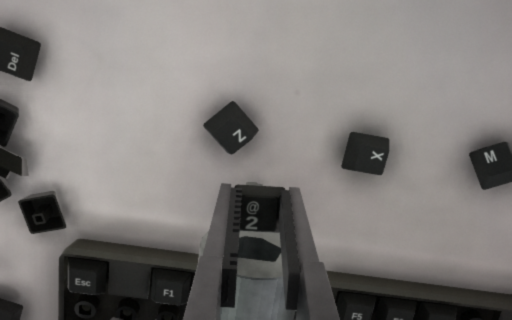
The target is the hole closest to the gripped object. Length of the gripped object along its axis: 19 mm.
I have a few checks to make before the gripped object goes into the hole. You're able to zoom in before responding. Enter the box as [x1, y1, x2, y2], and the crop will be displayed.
[210, 190, 330, 310]
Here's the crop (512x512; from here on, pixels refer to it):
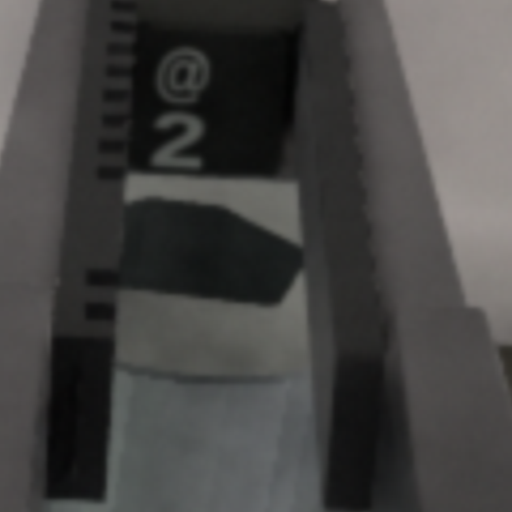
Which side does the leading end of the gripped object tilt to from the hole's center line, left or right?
Right
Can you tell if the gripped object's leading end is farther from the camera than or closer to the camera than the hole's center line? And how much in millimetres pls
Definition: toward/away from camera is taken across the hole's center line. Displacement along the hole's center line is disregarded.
Closer, 3.2 mm
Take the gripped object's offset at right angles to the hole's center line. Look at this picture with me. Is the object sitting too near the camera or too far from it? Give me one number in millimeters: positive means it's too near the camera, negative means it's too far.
+3.2 mm
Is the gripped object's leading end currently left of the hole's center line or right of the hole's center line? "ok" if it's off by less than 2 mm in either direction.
ok
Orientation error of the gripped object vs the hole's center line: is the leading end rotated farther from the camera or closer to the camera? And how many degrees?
Closer, 0.1 degrees
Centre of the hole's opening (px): (184, 246)
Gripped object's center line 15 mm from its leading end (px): (211, 26)
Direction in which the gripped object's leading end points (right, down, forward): [-0.06, 0.93, 0.37]
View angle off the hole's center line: 59.3 degrees
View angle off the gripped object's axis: 61.0 degrees
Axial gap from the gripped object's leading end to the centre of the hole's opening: 8.2 mm
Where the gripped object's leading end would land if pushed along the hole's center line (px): (187, 266)
